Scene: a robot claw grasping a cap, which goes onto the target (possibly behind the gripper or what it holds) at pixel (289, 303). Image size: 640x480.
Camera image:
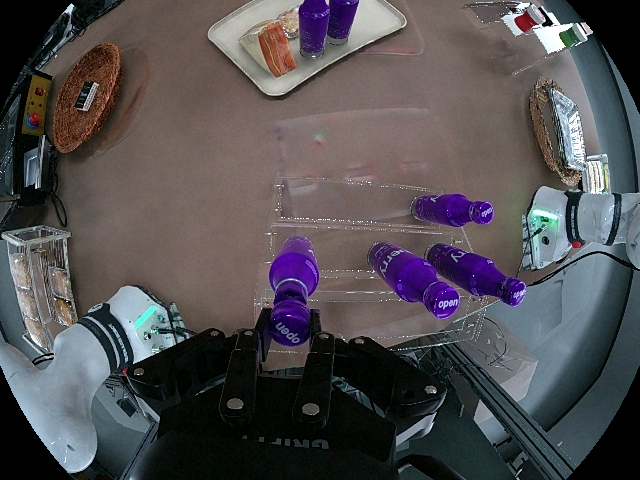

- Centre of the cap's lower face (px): (291,316)
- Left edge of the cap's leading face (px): (270,313)
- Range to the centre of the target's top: 17.3 cm
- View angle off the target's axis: 24°
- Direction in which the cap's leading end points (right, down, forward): [-0.03, -0.29, 0.96]
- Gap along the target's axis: 6.6 mm
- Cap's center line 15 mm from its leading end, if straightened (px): (290,327)
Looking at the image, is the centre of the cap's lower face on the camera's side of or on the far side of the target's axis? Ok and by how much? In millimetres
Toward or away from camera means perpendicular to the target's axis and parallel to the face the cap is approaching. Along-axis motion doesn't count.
Far side, 7.4 mm
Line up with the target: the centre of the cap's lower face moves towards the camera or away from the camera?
Towards
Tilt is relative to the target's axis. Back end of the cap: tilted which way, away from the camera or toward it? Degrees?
Away from the camera, 8°
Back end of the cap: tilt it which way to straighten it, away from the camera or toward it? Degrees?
Toward the camera, 8°
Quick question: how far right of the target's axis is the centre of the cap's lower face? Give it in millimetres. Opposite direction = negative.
2.2
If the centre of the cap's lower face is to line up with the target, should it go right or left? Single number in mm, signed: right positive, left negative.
-2.2
